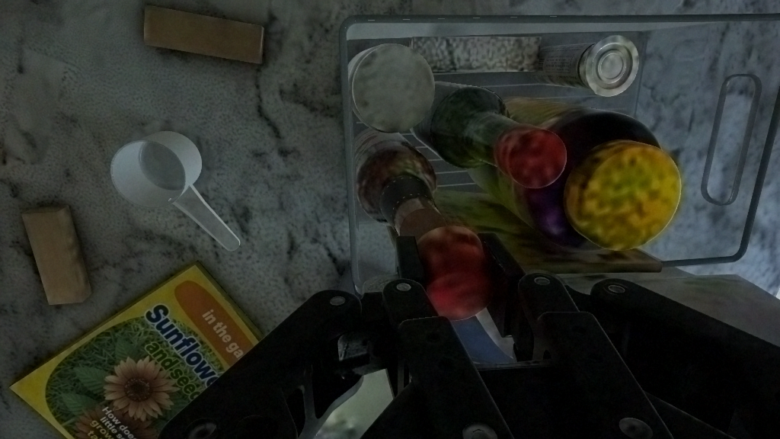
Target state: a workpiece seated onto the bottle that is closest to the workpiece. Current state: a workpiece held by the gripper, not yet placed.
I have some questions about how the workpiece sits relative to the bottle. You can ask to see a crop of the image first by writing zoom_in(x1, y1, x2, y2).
zoom_in(360, 130, 530, 300)
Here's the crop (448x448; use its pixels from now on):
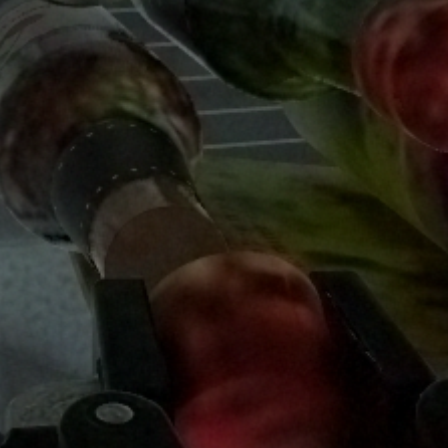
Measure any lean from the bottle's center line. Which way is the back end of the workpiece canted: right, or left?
It's canted left.
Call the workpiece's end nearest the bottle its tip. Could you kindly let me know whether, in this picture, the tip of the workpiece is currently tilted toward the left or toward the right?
The tip is tilted toward the right.
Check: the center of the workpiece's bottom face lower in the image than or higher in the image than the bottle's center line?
higher
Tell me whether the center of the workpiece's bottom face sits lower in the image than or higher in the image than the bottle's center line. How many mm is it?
higher, 4.4 mm
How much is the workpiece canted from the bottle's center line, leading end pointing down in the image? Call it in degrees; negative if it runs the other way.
-20
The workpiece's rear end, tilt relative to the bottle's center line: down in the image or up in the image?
down
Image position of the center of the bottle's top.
(167, 267)
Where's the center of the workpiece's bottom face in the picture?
(227, 323)
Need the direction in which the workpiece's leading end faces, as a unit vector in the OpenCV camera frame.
[-0.07, -0.62, 0.78]
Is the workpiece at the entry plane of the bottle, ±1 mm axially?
no
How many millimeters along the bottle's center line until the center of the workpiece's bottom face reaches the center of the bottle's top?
34.4 mm
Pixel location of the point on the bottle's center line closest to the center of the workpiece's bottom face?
(218, 353)
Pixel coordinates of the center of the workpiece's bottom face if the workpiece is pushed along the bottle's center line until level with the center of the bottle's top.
(174, 242)
